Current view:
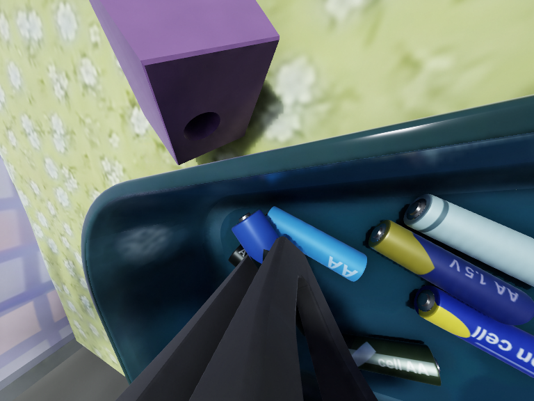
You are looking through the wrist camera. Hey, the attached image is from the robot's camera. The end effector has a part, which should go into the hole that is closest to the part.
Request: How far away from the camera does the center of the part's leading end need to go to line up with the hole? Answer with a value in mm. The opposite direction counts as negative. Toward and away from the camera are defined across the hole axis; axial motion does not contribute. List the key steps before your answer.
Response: Leading end at x=243, y=215, hole at x=202, y=127
Gap along the axis ≈ 35.8 mm
Pushed straight in, it lands at x=193, y=140
Its miss has a component of 6.8 px farther from the camera
Scale that way ≈ 1.41 px/mm
Offset = 6.8 / 1.41 = 4.8 mm
So: -4.8
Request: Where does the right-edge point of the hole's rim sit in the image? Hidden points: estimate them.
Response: x=220, y=117
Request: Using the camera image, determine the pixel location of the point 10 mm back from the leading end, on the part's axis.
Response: x=257, y=236
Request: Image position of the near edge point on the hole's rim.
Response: x=196, y=116
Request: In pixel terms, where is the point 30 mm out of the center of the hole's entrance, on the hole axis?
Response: x=247, y=194
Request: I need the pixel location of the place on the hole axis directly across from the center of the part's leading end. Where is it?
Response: x=256, y=206
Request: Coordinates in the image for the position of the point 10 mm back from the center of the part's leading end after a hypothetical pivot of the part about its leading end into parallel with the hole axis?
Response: x=257, y=236
